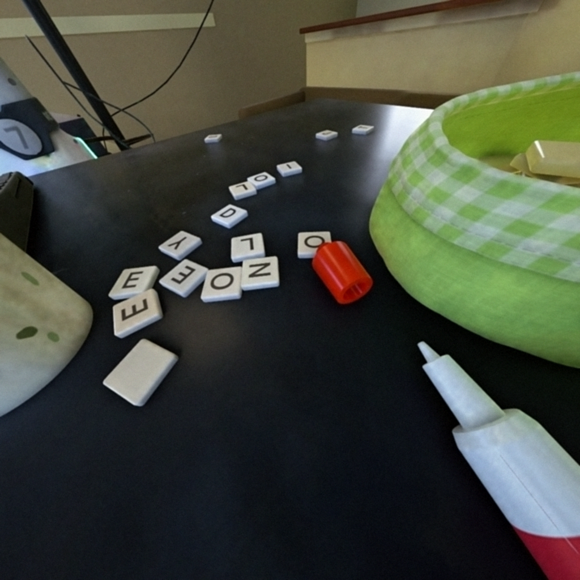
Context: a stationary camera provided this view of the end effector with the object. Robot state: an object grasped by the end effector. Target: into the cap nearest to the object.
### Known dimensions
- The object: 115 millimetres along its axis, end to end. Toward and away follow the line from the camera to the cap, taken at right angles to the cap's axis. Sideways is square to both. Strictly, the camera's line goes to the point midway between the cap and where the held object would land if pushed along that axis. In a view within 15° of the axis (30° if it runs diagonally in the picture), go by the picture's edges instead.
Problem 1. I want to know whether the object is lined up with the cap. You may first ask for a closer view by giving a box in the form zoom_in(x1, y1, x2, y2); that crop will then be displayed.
zoom_in(300, 190, 550, 440)
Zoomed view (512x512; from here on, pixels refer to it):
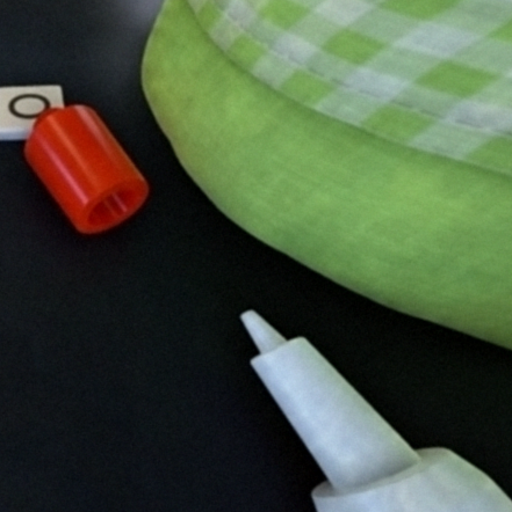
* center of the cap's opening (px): [112, 208]
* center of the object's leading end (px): [245, 312]
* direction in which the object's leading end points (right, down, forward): [-0.32, -0.73, 0.60]
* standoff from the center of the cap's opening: 27 mm
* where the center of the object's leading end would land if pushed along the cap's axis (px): [146, 192]
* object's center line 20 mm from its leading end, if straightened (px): [361, 451]
